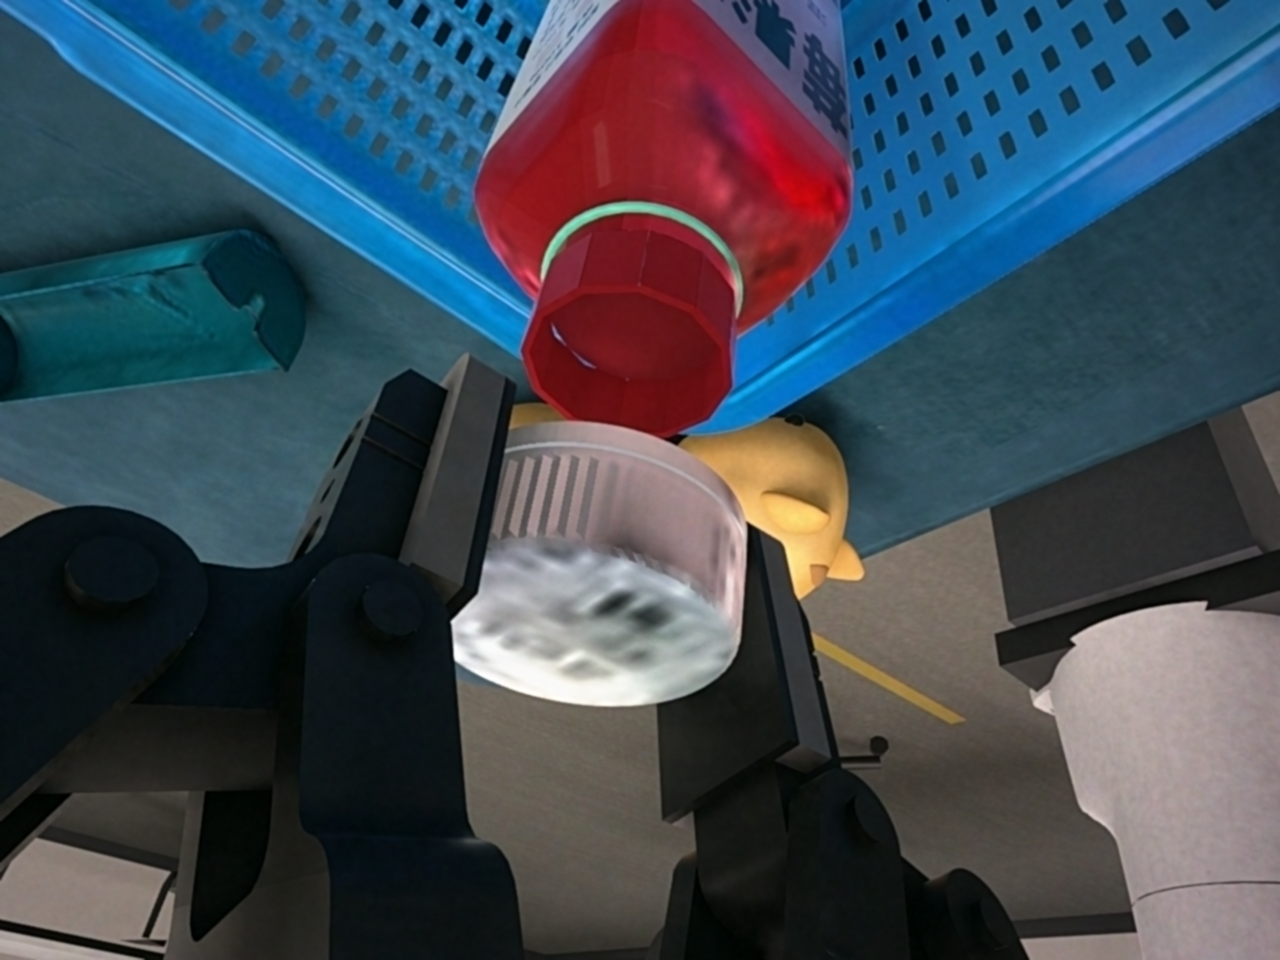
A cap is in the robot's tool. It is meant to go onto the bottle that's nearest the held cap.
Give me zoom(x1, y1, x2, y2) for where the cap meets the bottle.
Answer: zoom(310, 240, 980, 910)
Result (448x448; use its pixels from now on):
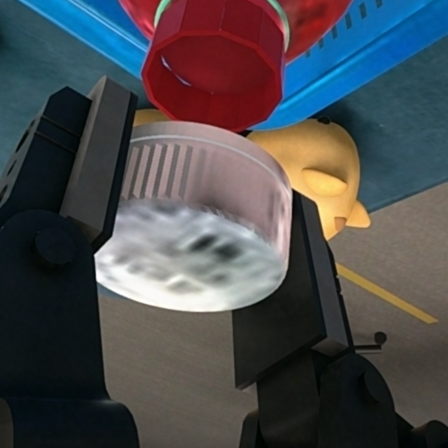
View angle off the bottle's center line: 45°
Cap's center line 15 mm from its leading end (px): (178, 258)

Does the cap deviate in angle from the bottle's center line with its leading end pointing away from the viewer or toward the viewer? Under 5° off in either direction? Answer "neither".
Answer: neither

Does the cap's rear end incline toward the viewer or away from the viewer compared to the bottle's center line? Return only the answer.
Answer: Toward
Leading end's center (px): (190, 191)
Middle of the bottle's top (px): (211, 86)
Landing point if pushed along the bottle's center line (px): (212, 75)

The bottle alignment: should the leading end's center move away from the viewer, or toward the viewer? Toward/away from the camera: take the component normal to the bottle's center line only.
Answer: Away
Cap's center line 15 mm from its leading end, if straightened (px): (177, 259)
